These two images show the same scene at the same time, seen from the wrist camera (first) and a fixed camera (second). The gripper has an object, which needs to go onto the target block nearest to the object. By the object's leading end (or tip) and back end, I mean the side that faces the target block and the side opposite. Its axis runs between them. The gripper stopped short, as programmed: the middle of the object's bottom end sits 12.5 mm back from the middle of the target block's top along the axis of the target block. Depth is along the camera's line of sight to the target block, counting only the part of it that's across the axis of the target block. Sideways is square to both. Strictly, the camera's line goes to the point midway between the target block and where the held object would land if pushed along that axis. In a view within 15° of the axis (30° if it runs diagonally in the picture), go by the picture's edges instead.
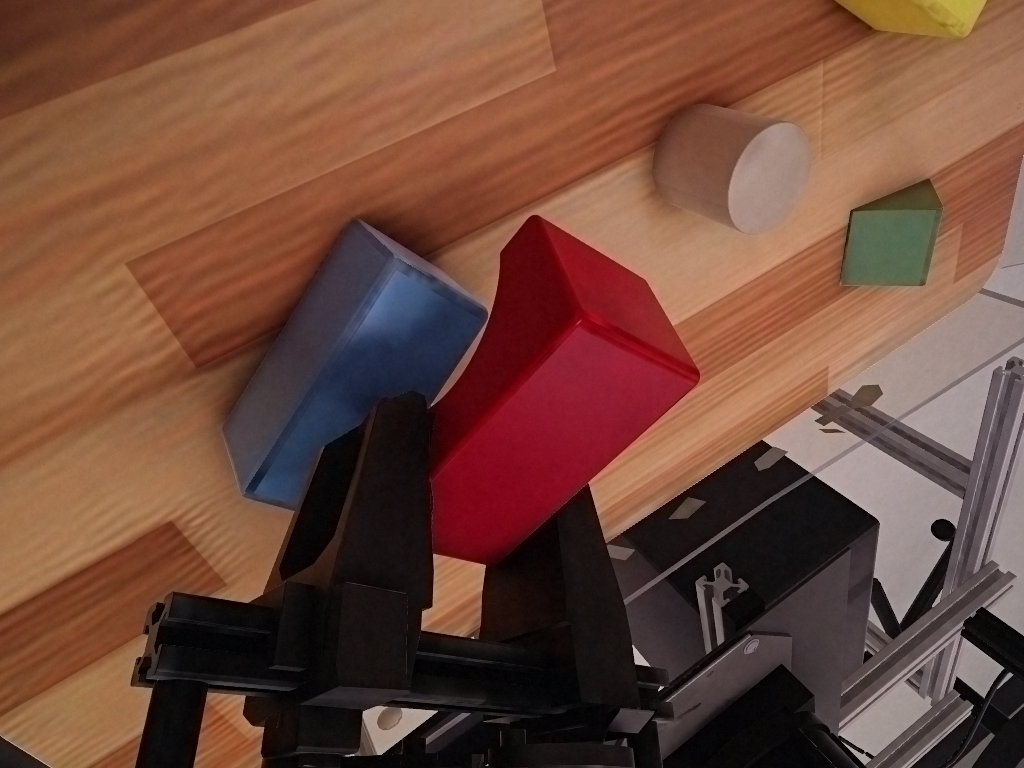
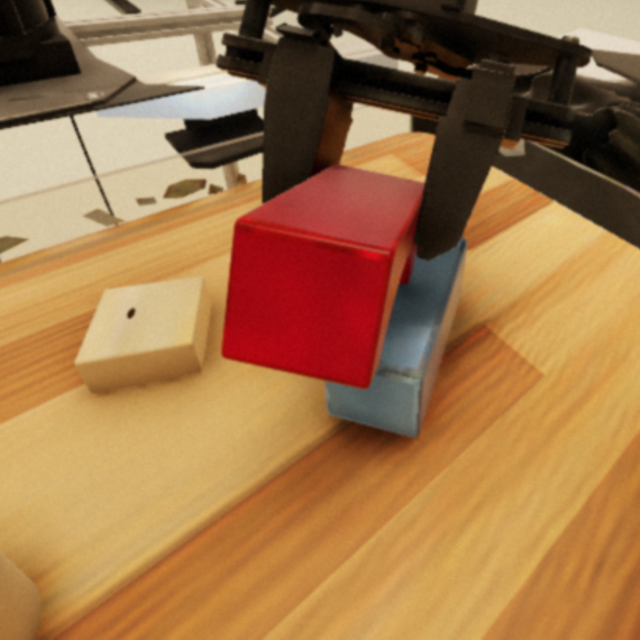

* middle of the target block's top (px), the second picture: [405, 285]
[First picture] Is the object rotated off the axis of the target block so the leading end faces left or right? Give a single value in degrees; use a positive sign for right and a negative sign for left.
+20
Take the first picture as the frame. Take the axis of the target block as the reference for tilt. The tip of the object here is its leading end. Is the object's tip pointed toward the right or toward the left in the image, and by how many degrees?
Toward the right, 20°
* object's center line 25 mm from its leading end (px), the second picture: [354, 214]
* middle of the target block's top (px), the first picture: [371, 405]
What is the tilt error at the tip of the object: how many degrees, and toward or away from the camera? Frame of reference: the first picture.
4° toward the camera
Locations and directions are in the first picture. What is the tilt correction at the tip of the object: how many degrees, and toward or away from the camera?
4° away from the camera
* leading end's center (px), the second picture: [339, 307]
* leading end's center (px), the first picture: [495, 352]
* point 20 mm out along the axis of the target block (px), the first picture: [405, 455]
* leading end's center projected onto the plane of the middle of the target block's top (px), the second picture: [341, 340]
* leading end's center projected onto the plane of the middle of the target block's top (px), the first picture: [468, 328]
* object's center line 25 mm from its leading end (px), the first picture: [523, 445]
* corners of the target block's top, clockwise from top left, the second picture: [393, 221], [468, 236], [422, 378], [319, 352]
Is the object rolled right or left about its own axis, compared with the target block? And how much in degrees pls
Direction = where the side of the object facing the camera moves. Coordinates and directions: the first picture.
left, 7°
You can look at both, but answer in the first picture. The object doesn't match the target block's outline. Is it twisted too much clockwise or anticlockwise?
anticlockwise
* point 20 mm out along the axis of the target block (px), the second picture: [407, 234]
